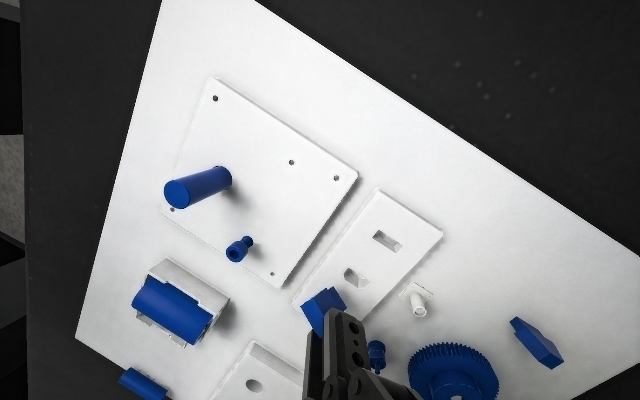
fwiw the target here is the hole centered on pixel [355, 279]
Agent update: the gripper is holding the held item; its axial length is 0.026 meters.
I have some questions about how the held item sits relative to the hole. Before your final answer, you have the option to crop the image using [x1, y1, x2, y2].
[280, 220, 400, 340]
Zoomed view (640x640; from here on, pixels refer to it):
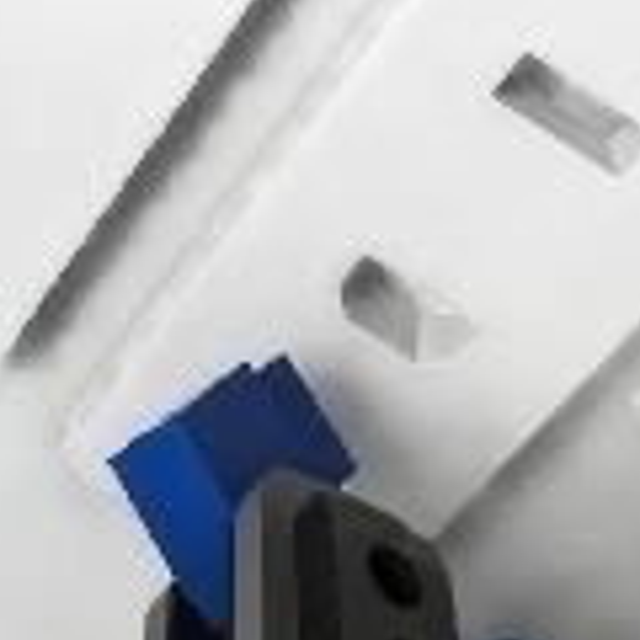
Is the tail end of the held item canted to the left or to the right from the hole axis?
Left
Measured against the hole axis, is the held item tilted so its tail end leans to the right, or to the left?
Left
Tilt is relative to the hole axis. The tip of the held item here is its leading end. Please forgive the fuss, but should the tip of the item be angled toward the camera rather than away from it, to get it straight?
Yes
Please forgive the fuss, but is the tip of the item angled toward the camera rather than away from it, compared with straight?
No
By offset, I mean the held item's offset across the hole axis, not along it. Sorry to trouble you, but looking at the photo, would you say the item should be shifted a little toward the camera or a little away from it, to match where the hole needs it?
toward
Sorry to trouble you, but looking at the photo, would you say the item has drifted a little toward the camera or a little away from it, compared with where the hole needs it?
away
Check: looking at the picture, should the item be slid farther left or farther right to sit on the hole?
Farther right
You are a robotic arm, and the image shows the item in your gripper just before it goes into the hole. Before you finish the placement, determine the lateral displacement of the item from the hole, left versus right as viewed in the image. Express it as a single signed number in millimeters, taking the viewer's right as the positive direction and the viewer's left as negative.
-11.6 mm
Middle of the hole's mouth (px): (403, 318)
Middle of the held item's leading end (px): (299, 422)
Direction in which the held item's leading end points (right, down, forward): [0.51, -0.06, 0.86]
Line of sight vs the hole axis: 36°
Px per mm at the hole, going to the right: 7.6
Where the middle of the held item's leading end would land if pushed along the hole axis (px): (311, 354)
